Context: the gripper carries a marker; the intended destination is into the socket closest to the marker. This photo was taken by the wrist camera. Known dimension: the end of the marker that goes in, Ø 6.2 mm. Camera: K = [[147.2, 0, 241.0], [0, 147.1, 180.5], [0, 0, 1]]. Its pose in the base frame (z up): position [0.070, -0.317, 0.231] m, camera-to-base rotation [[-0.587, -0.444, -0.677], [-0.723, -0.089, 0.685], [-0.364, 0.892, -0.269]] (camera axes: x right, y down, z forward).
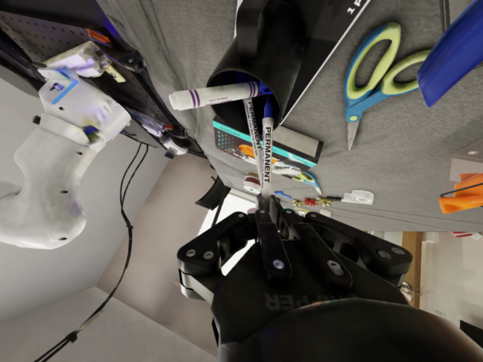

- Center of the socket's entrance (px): (268, 90)
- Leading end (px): (268, 96)
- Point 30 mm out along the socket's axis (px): (267, 119)
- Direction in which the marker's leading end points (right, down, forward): [0.01, -1.00, -0.10]
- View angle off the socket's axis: 65°
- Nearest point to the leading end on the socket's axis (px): (268, 97)
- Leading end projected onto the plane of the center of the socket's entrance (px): (268, 88)
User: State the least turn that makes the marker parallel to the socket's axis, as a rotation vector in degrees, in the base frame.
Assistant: [-1, -1, 0]
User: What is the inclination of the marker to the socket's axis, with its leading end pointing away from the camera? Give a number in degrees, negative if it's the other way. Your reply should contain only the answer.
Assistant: 1
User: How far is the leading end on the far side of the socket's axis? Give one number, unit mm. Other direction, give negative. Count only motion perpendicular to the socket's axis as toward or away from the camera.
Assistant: -3.2
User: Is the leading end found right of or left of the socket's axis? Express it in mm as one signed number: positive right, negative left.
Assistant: 0.3
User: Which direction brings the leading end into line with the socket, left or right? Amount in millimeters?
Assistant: 0.3 mm left
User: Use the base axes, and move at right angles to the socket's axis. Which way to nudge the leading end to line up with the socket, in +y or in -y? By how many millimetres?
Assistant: 2.0 mm +y
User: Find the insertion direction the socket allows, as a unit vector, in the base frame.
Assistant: [0.51, 0.00, -0.86]
